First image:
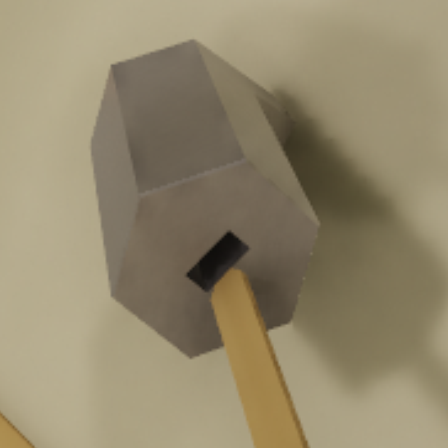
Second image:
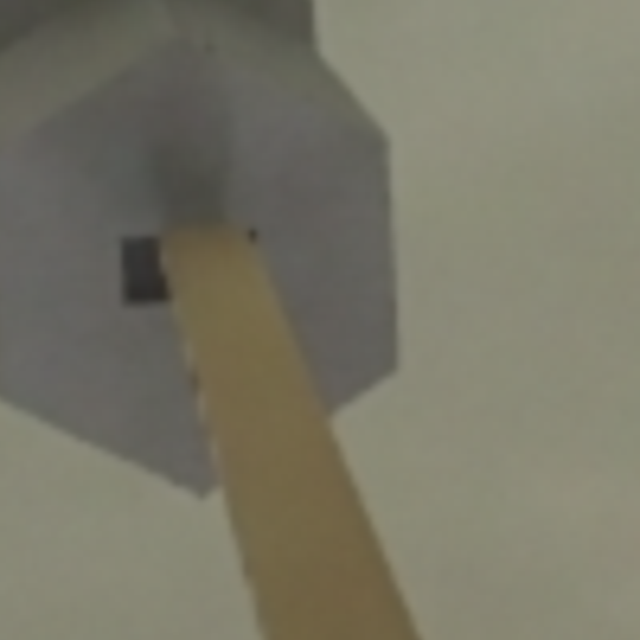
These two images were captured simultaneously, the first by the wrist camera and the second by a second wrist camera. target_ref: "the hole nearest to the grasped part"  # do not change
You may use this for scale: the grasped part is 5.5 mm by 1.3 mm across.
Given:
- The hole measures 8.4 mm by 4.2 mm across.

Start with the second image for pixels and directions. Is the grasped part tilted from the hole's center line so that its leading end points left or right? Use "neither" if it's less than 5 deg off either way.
neither

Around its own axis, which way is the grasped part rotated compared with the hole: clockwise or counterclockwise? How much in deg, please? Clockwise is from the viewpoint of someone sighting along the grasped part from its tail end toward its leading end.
0 deg

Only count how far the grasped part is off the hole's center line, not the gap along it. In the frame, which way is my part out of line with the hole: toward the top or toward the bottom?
top

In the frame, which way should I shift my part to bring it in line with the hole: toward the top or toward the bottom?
bottom

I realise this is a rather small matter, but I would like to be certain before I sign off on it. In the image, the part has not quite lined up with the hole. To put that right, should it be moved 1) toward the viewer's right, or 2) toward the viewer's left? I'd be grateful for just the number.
2
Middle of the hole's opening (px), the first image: [217, 261]
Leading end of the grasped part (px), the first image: [226, 279]
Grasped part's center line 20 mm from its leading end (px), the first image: [252, 358]
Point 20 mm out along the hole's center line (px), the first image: [242, 338]
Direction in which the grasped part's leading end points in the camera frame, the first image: [-0.26, -0.20, 0.94]
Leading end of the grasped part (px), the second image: [202, 237]
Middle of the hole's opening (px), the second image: [190, 267]
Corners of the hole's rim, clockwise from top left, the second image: [120, 238], [255, 230], [259, 296], [124, 305]
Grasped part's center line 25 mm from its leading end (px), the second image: [224, 302]
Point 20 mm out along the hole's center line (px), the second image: [208, 319]
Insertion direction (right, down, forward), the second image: [-0.11, -0.20, 0.97]
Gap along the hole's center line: 0.14 cm
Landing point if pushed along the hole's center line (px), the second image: [200, 234]
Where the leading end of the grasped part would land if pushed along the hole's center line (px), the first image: [224, 274]
